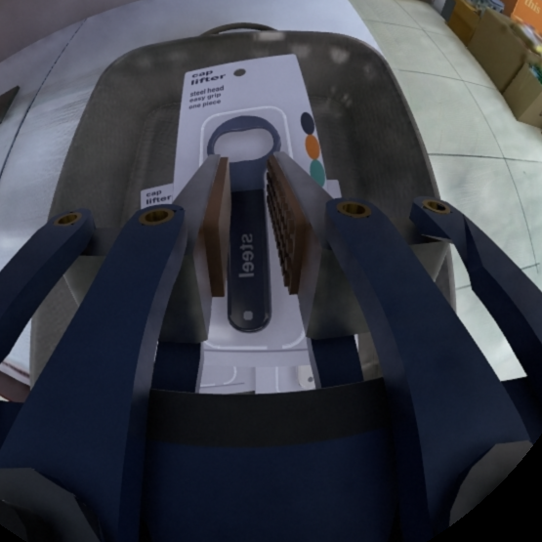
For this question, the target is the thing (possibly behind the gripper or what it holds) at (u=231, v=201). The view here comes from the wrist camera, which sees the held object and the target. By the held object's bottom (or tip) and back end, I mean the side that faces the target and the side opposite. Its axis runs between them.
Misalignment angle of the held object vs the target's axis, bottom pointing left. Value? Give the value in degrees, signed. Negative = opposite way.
-6
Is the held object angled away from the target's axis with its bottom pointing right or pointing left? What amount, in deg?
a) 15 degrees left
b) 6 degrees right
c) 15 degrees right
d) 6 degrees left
b
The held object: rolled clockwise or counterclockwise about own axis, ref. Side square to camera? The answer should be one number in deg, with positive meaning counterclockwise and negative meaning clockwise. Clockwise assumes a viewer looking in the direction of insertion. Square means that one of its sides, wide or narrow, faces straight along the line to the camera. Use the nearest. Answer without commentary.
-16
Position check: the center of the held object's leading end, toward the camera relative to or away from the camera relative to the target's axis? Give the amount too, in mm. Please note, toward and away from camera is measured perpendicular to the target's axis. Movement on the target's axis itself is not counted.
Away, 3.9 mm
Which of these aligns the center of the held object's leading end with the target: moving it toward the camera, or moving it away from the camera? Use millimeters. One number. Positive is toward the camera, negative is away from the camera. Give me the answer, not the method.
3.9
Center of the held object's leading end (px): (246, 175)
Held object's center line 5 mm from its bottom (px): (244, 170)
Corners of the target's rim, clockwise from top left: (114, 55), (370, 39), (432, 467), (37, 433)
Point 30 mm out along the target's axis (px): (222, 170)
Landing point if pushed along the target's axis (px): (248, 190)
